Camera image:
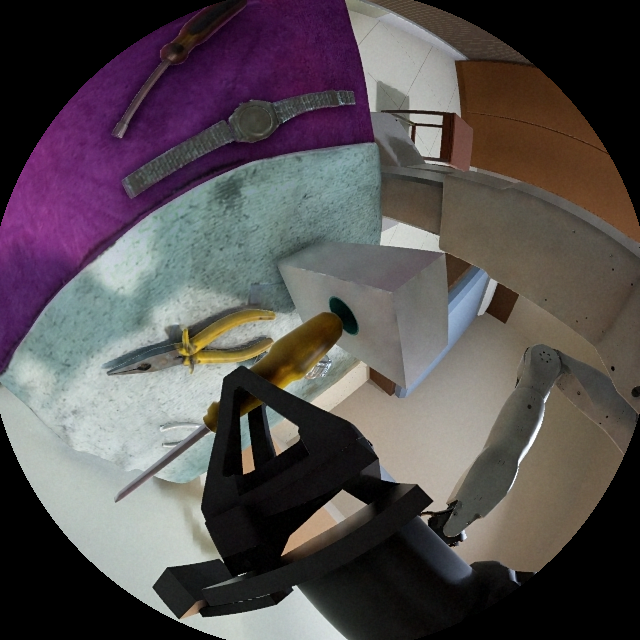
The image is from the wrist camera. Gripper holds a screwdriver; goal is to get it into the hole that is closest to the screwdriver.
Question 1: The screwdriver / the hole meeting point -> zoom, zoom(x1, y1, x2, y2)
zoom(210, 250, 430, 470)
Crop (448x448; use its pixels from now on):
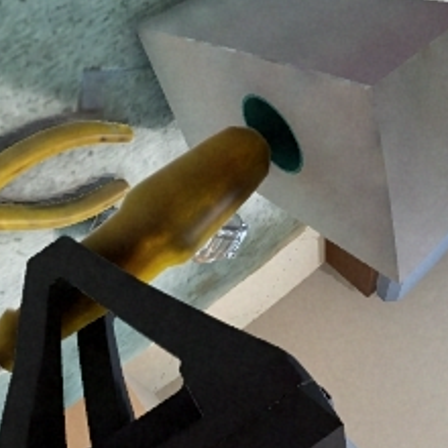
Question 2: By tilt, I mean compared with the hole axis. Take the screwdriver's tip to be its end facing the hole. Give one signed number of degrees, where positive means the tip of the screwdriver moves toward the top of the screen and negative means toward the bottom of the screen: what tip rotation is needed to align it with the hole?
-6
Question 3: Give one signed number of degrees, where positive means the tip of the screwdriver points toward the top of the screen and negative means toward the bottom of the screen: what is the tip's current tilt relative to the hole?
6
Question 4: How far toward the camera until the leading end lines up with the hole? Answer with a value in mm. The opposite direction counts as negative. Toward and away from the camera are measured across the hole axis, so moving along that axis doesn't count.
0
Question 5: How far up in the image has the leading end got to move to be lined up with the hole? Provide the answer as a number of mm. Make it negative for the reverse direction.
-1
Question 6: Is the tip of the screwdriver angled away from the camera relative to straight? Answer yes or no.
no
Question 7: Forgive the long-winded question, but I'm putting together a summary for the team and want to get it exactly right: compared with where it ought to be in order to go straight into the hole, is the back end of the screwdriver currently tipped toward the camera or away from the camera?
Away
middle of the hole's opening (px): (271, 135)
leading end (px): (259, 140)
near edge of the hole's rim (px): (286, 124)
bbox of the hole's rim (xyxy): [243, 97, 300, 171]
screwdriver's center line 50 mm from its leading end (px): (130, 248)
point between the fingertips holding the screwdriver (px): (71, 263)
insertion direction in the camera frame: [0.79, -0.52, 0.32]
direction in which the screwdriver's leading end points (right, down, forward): [0.74, -0.61, 0.28]
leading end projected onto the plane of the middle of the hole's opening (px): (269, 133)
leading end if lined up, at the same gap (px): (260, 142)
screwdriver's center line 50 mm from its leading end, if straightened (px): (120, 235)
